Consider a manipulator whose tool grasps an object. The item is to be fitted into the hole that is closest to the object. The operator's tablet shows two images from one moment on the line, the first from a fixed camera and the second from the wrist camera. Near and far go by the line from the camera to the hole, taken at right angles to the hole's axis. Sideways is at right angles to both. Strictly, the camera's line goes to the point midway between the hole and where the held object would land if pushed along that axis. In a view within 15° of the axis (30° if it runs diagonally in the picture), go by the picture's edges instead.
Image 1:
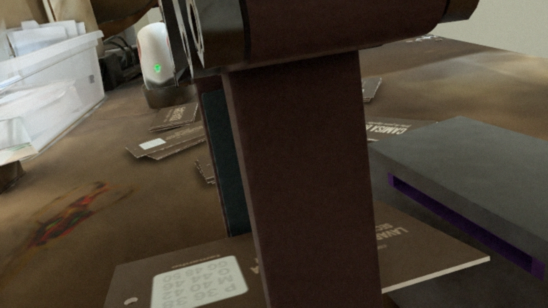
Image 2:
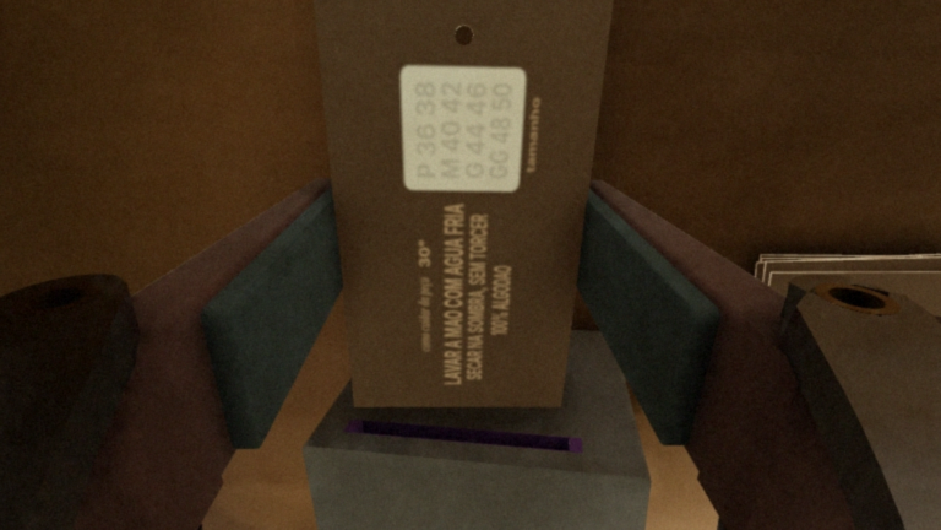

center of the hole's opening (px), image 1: (448, 214)
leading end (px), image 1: (422, 223)
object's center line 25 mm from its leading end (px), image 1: (342, 245)
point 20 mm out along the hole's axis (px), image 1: (389, 236)
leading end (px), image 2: (458, 405)
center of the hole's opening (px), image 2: (459, 435)
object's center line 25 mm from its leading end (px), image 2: (459, 315)
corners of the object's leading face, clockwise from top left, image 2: (355, 404), (560, 403), (561, 406), (354, 407)
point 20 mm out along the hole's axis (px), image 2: (456, 365)
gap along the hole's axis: 8.9 mm
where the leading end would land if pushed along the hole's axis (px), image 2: (459, 435)
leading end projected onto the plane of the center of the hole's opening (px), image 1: (448, 214)
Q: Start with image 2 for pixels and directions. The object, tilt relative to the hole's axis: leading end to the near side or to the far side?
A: far side
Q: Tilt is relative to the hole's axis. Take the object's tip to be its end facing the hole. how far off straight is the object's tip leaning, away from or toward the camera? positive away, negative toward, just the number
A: +4°
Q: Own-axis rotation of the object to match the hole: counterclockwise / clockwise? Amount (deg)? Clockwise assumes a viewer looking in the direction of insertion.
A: 11° clockwise
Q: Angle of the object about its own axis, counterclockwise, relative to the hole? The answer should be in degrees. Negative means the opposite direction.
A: 11
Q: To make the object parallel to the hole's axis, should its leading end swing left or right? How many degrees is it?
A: 3° right
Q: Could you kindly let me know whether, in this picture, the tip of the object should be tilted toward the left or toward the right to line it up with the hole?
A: The tip should be tilted toward the right.
